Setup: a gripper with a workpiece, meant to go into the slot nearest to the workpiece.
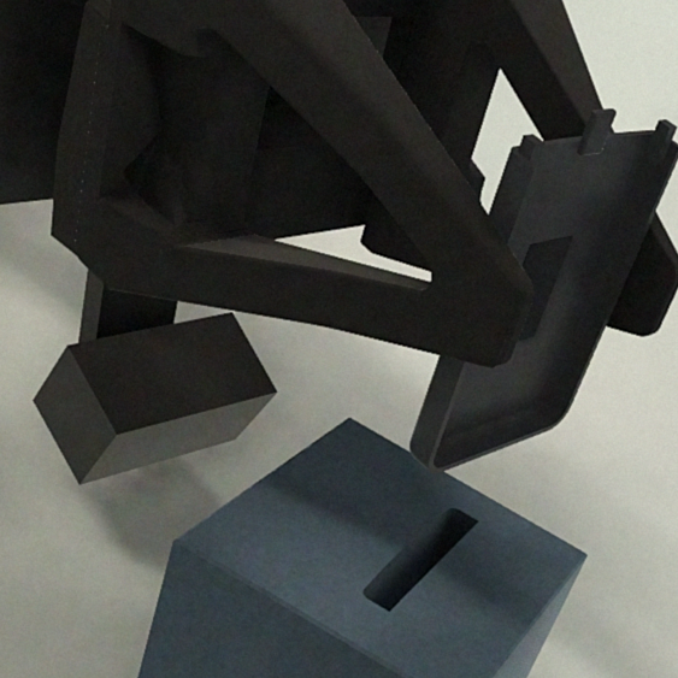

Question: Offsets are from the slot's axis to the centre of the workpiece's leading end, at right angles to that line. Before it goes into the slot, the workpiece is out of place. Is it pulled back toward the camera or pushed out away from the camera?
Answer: Pulled back

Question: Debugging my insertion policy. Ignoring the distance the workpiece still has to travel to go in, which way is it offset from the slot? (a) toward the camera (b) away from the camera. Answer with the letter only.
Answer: a

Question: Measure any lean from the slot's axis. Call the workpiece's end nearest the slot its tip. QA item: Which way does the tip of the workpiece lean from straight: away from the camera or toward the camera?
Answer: The tip leans 3° away from the camera.

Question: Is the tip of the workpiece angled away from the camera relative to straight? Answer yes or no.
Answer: yes

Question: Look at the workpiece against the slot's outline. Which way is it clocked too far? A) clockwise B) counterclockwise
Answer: A

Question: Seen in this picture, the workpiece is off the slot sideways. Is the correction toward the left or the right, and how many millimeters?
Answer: Toward the left, 2.8 mm
